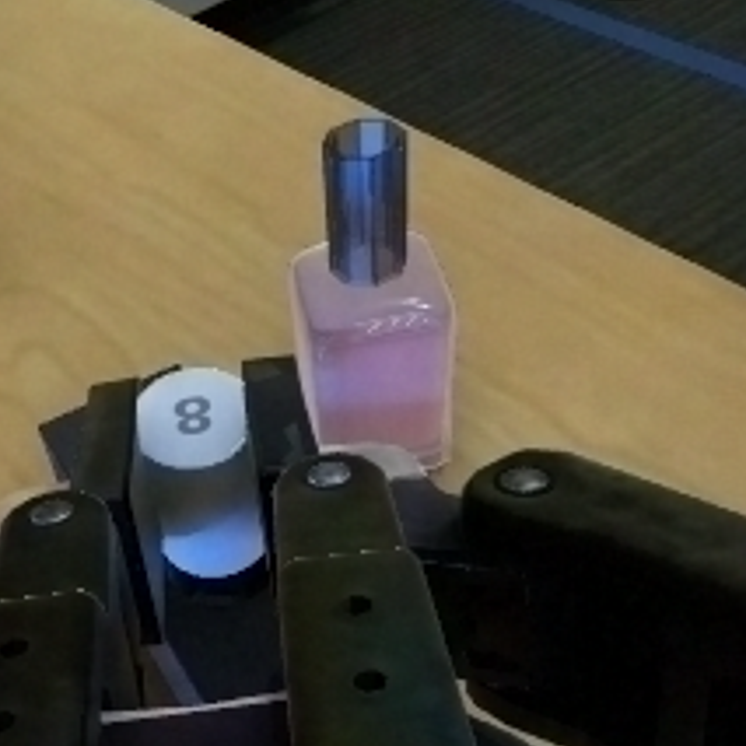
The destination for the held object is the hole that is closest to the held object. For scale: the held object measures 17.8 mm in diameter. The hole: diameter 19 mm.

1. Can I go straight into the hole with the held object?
No. Swing the held object's back end 9° to the far side, pivoting on its leading end. Shift the held object 0.0034 m to the far side. Then slide it straight in.
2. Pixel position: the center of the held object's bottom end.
(215, 527)
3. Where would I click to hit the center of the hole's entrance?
(224, 558)
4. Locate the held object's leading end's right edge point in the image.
(272, 515)
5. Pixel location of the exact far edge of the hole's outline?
(215, 515)
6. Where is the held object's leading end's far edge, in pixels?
(206, 480)
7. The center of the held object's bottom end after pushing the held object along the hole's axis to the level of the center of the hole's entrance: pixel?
(225, 574)
